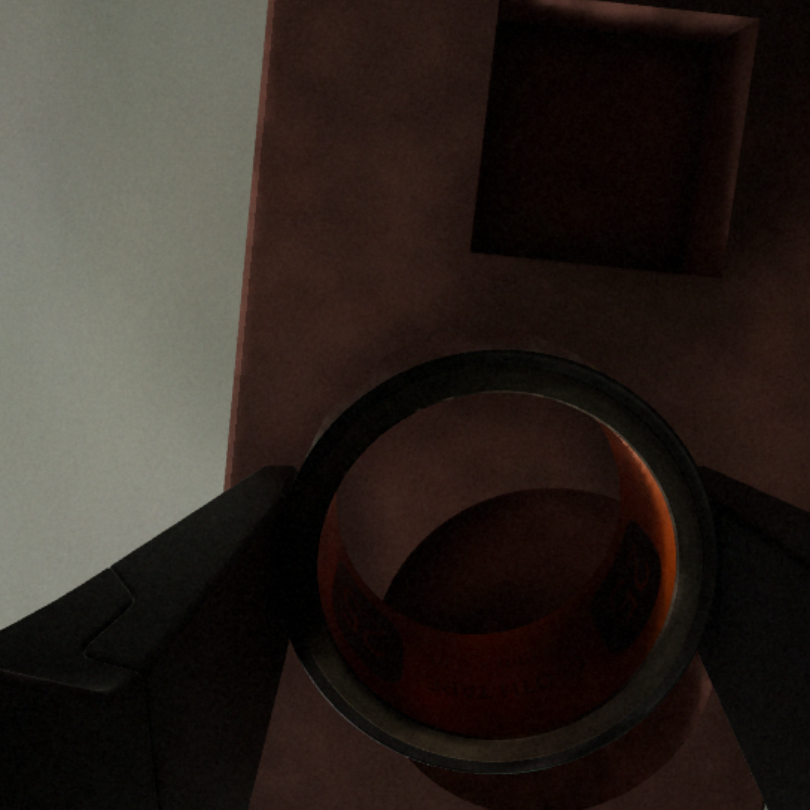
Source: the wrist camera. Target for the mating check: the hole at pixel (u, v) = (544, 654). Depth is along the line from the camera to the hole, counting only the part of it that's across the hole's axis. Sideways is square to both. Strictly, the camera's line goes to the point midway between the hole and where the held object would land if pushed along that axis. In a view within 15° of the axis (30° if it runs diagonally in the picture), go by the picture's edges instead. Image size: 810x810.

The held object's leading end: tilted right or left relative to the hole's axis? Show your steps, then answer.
Leading end at [476, 499]
20 mm back along its center line: [493, 550]
If it were straight, that would be at [502, 551]
The difference has a component of 7.7 px left
At about 9.03 px/mm, that's 7.7 / 9.03 = 0.9 mm
Its back end leans asin(0.9 / 20) = 3° that way, so its leading end points right
Answer: Right

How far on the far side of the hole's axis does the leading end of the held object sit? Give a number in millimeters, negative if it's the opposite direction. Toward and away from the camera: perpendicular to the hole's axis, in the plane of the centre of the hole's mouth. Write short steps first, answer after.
Leading end at [476, 499], hole at [544, 654]
Gap along the axis ≈ 11.5 mm
Pushed straight in, it lands at [465, 476]
Its miss has a component of 194.5 px towards the camera
Scale that way ≈ 6.53 px/mm
Offset = 194.5 / 6.53 = 29.8 mm
Answer: -29.8

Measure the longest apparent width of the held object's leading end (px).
351 px

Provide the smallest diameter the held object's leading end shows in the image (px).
334 px

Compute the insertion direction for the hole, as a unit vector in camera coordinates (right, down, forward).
[0.00, -0.10, 0.99]

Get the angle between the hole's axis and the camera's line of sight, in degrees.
28°

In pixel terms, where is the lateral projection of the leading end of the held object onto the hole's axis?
[563, 693]
